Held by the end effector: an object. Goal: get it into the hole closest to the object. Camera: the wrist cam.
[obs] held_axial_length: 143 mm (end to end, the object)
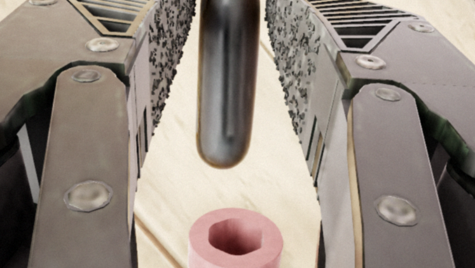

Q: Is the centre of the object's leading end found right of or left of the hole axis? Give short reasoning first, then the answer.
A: Leading end at [221, 167], hole at [236, 235]
Gap along the axis ≈ 30.1 mm
Pushed straight in, it lands at [216, 234]
Its miss has a component of 19.3 px left
Scale that way ≈ 2.62 px/mm
Offset = 19.3 / 2.62 = 7.4 mm
=> left
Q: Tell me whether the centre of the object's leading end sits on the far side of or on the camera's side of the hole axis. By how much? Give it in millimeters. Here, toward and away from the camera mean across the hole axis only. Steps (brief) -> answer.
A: Leading end at [221, 167], hole at [236, 235]
Gap along the axis ≈ 30.1 mm
Pushed straight in, it lands at [216, 234]
Its miss has a component of 0.7 px towards the camera
Scale that way ≈ 1.72 px/mm
Offset = 0.7 / 1.72 = 0.4 mm
=> camera's side, 0.4 mm
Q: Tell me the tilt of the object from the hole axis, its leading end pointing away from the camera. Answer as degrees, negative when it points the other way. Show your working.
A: If it were straight, the object would be seen about 59° from end-on
It's seen about 68° from end-on
Its tail end leans 68 - 59 = 9° away from the camera, so its leading end points towards the camera
=> -9
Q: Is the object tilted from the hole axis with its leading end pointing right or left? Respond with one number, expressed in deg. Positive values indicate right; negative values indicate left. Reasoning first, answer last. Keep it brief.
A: Leading end at [221, 167]
50 mm back along its center line: [228, 19]
If it were straight, that would be at [230, 23]
The difference has a component of 2.9 px left
At about 3.27 px/mm, that's 2.9 / 3.27 = 0.9 mm
Its tail end leans asin(0.9 / 50) = 1° that way, so its leading end points right
=> 1
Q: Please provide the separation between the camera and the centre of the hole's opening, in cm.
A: 17.2 cm
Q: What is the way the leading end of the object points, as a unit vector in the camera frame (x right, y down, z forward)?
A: [-0.05, 0.95, 0.31]
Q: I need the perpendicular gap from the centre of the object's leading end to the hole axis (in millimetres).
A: 7.4 mm
